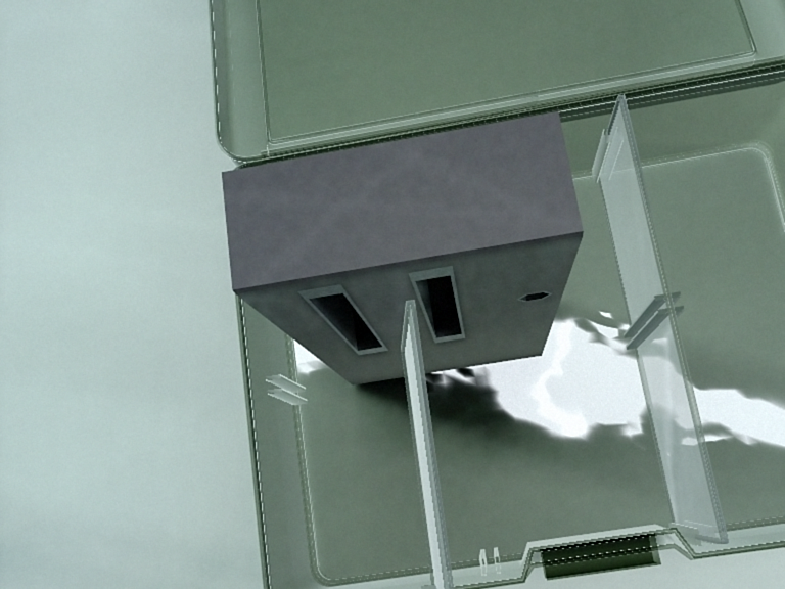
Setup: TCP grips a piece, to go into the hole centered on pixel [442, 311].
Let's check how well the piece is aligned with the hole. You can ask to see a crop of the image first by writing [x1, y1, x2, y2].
[170, 109, 650, 589]
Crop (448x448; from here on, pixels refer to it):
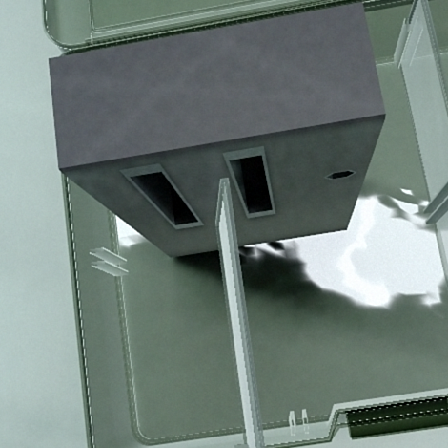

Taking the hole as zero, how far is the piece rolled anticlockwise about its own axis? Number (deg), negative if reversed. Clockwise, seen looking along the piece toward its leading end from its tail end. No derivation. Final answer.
-7

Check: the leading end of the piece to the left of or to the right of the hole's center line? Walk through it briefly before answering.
Leading end at (221, 203), hole at (254, 188)
Gap along the axis ≈ 2.0 mm
Pushed straight in, it lands at (219, 194)
Its miss has a component of 34.7 px to the left
Scale that way ≈ 4.59 px/mm
Offset = 34.7 / 4.59 = 7.6 mm
Final answer: Left

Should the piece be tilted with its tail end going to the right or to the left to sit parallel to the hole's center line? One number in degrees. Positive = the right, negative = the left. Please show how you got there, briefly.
Leading end at (221, 203)
30 mm back along its center line: (239, 343)
If it were straight, that would be at (241, 343)
The difference has a component of 2.0 px to the left
At about 4.81 px/mm, that's 2.0 / 4.81 = 0.4 mm
Its tail end leans asin(0.4 / 30) = 1° that way, so its leading end points to the right
Final answer: 1

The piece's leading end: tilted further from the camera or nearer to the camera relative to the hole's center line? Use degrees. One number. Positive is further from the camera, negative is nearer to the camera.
-1

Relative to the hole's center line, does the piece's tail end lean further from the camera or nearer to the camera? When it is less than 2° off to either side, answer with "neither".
neither

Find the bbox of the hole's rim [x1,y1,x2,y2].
[229, 155, 272, 213]

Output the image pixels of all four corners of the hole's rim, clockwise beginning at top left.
(229, 160), (261, 155), (272, 209), (248, 213)

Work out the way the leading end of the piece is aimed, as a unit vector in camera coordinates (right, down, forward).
[-0.12, -0.96, 0.24]
